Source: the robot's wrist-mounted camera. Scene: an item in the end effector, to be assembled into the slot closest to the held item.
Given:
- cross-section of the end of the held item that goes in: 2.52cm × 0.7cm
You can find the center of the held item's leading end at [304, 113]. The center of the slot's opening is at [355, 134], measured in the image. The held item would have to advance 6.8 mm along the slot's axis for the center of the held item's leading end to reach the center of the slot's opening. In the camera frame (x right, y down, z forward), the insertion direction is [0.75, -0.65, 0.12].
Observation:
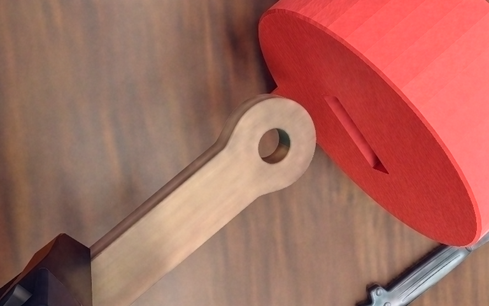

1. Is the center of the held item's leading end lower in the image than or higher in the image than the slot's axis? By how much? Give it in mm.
Higher, 13.3 mm
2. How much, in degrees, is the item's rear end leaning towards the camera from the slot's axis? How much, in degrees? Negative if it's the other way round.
3
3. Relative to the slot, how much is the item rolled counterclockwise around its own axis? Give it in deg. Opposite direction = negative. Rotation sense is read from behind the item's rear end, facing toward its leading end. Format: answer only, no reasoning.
-8
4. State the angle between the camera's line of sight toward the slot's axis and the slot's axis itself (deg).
73°
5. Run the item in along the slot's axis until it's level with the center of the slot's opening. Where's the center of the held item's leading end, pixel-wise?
[322, 97]
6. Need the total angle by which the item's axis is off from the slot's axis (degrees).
3°
